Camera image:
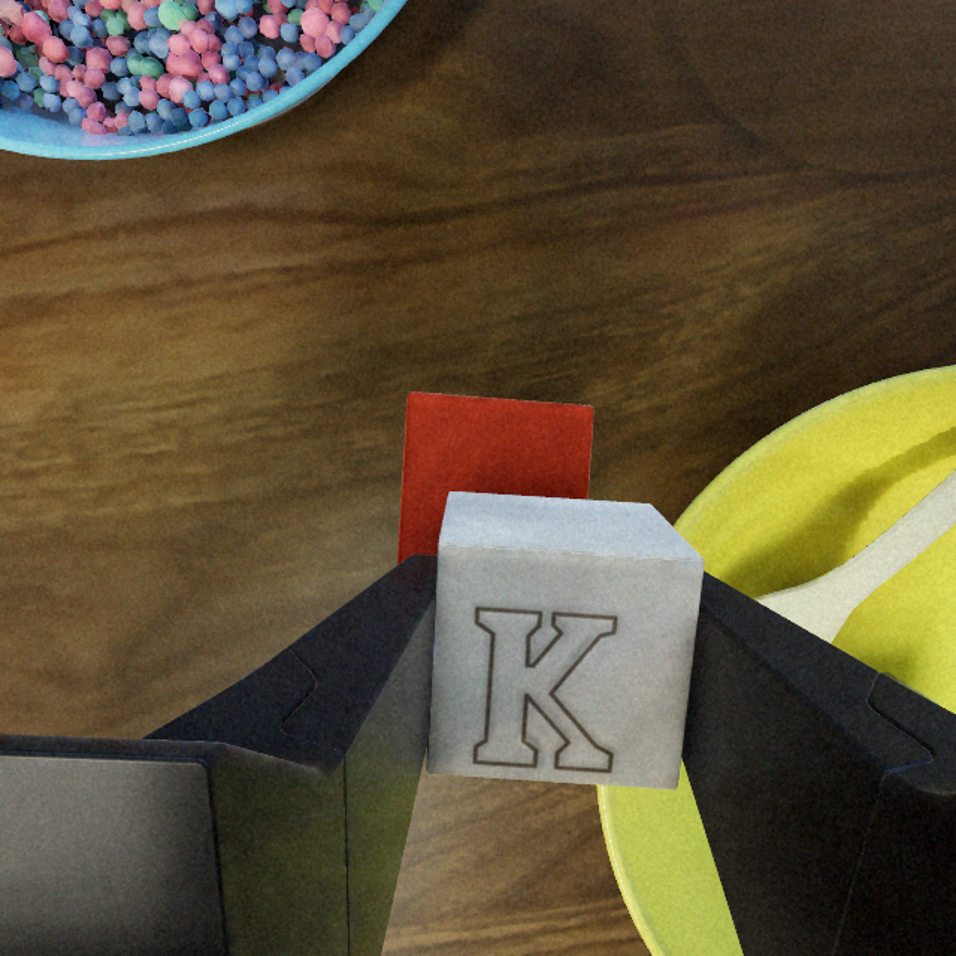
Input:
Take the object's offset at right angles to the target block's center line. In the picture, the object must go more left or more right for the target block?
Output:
More left
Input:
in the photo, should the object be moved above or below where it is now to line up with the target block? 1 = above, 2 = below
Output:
1
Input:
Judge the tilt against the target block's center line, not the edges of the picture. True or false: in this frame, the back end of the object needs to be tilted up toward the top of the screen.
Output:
True
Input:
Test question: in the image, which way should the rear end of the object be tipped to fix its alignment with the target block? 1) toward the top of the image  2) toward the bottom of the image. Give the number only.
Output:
1
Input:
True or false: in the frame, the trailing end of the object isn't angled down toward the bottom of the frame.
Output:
False
